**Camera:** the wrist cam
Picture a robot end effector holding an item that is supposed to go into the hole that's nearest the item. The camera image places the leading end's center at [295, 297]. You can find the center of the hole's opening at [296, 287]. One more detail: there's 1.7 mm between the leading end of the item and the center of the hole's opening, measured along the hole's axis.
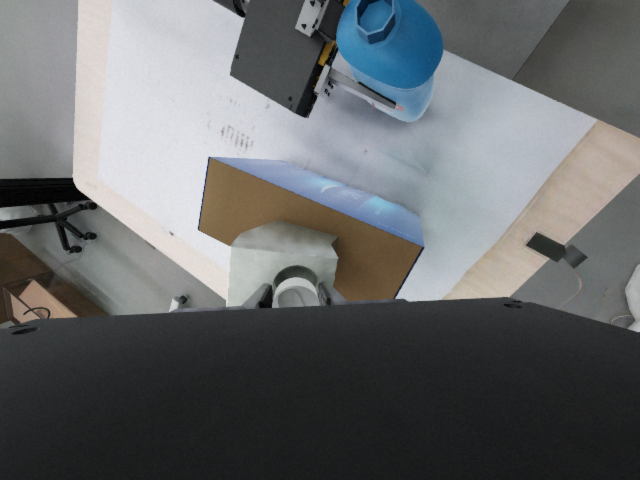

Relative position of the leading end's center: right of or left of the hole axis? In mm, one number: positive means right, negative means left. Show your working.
Leading end at [295, 297], hole at [296, 287]
Gap along the axis ≈ 1.7 mm
Pushed straight in, it lands at [295, 296]
Its miss has a component of 0.8 px left
Scale that way ≈ 1.36 px/mm
Offset = 0.8 / 1.36 = 0.6 mm
=> -0.6

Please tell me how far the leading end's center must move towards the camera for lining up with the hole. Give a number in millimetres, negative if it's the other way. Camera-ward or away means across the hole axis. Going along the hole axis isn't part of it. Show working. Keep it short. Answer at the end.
Leading end at [295, 297], hole at [296, 287]
Gap along the axis ≈ 1.7 mm
Pushed straight in, it lands at [295, 296]
Its miss has a component of 8.7 px away from the camera
Scale that way ≈ 1.22 px/mm
Offset = 8.7 / 1.22 = 7.1 mm
=> 7.1
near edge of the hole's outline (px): [295, 265]
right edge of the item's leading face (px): [317, 296]
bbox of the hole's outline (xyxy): [272, 265, 319, 308]
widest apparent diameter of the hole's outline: 48 px
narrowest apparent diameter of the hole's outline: 43 px
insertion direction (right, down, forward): [-0.12, -0.27, 0.96]
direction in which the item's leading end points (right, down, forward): [-0.10, -0.23, 0.97]
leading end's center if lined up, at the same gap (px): [296, 288]
